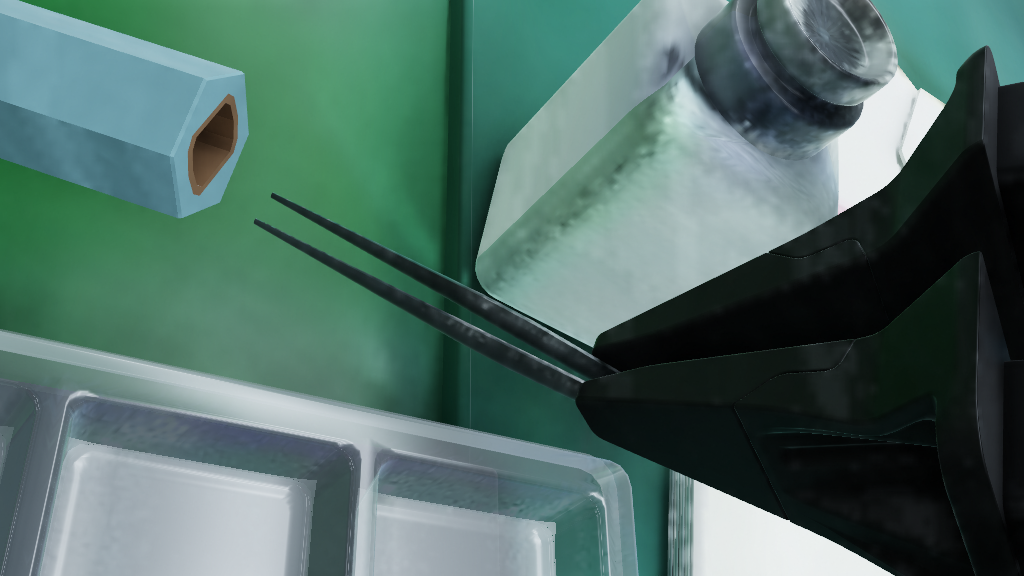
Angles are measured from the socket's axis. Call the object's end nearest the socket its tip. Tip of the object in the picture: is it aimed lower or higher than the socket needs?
higher
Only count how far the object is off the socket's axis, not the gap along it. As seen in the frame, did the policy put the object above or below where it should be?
Below
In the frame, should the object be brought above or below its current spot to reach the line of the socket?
Above
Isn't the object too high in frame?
No
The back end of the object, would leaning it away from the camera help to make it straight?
No
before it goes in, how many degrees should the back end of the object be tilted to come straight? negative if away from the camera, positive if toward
+11.2°
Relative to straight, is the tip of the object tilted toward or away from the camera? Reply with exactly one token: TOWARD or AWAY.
TOWARD
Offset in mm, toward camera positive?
-2.8 mm
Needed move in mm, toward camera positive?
2.8 mm
